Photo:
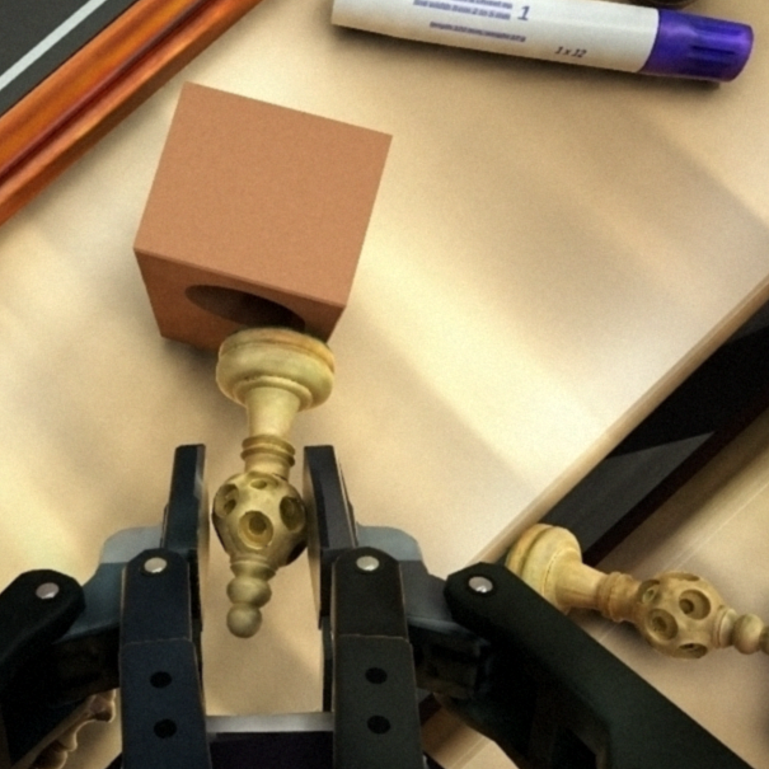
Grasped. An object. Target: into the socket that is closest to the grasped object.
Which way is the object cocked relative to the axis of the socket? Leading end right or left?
Left
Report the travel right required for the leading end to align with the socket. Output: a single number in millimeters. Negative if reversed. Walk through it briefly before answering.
Leading end at (277, 353), socket at (243, 309)
Gap along the axis ≈ 5.2 mm
Pushed straight in, it lands at (283, 332)
Its miss has a component of 44.3 px right
Scale that way ≈ 4.29 px/mm
Offset = 44.3 / 4.29 = 10.3 mm
So: -10.3
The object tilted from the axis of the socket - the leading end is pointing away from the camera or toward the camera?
Away
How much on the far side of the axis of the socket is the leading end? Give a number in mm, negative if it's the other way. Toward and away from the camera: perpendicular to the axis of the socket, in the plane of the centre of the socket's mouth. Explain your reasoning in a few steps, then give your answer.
Leading end at (277, 353), socket at (243, 309)
Gap along the axis ≈ 5.2 mm
Pushed straight in, it lands at (283, 332)
Its miss has a component of 12.0 px away from the camera
Scale that way ≈ 1.01 px/mm
Offset = 12.0 / 1.01 = 11.9 mm
So: 11.9
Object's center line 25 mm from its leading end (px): (266, 449)
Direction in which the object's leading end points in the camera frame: [0.13, -0.89, 0.43]
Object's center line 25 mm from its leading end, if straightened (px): (249, 454)
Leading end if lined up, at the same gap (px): (237, 331)
